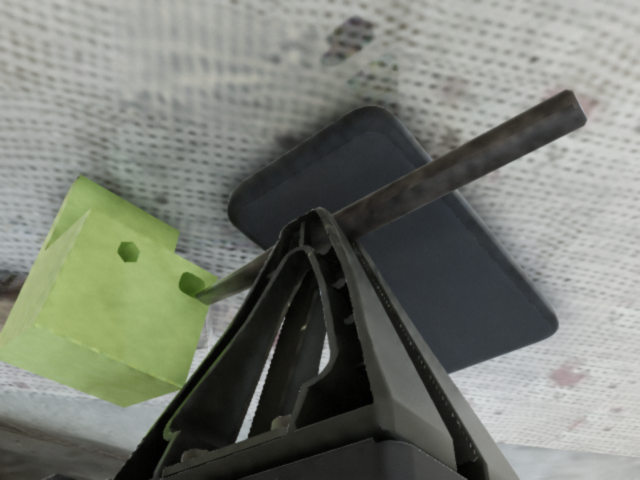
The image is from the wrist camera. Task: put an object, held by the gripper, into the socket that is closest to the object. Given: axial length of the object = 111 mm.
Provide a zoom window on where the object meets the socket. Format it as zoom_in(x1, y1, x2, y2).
zoom_in(140, 220, 290, 370)
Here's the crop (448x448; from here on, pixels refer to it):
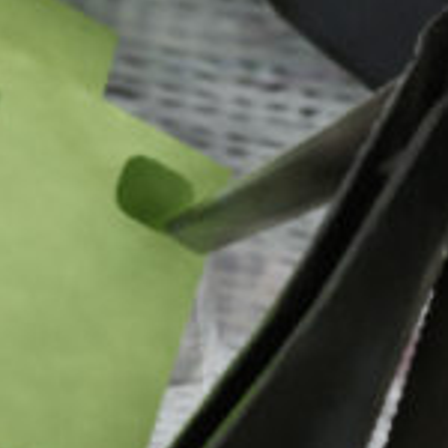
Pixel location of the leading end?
[185, 239]
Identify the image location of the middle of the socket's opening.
[155, 195]
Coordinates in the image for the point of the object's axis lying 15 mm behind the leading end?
[295, 182]
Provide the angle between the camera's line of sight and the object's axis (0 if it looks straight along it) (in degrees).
49
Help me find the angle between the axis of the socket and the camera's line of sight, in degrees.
35
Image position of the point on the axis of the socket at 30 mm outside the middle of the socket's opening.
[330, 100]
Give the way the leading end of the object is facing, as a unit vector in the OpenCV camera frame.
[-0.78, 0.40, 0.47]
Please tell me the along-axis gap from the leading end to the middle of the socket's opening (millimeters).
3.4
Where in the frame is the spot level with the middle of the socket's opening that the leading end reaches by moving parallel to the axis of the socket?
[167, 248]
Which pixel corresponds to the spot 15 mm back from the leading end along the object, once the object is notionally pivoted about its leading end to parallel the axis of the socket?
[271, 196]
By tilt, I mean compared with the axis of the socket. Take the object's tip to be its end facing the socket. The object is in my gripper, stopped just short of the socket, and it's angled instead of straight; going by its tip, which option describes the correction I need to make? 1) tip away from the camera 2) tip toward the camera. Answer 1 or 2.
1
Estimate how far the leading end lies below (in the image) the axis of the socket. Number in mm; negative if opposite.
5.2
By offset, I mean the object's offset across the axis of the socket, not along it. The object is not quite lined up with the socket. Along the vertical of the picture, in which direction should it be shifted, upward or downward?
Upward
